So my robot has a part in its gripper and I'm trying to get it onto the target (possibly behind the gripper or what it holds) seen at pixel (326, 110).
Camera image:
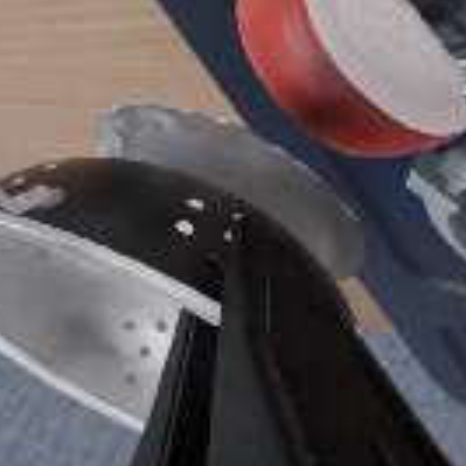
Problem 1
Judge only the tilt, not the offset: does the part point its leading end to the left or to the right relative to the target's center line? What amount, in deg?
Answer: 4° left
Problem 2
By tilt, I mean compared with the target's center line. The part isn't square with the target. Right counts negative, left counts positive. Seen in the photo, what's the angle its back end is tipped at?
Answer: -4°
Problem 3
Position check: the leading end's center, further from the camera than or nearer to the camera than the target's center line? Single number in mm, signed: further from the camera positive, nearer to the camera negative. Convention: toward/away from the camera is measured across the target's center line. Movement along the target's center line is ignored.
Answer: 7
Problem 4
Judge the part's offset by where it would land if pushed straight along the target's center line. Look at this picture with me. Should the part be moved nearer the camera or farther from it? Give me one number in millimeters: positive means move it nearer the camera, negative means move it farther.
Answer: +7 mm
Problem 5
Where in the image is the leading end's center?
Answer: (226, 198)
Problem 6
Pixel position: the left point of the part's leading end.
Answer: (95, 128)
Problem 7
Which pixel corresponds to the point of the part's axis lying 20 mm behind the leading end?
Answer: (182, 283)
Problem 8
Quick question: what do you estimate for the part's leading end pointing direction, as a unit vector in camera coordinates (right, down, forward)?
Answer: [0.39, -0.74, 0.55]
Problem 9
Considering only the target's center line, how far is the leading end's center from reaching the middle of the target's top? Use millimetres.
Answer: 25 mm
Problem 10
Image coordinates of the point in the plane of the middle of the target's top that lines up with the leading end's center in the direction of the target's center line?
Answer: (284, 106)
